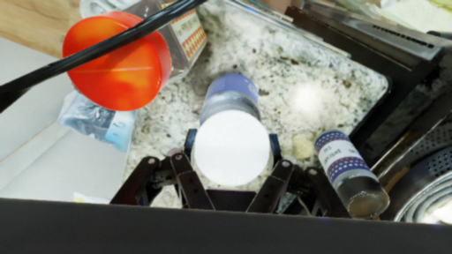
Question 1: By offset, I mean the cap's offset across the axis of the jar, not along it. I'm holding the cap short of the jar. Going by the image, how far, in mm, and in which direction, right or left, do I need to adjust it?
3.5 mm, left
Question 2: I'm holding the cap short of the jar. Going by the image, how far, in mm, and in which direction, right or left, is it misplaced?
3.5 mm, right
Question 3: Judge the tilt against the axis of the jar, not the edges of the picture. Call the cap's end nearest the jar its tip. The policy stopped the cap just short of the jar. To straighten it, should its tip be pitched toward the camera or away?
Its tip should be pitched toward the camera.
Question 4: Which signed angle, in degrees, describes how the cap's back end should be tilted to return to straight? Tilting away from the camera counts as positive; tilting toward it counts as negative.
+26.6°
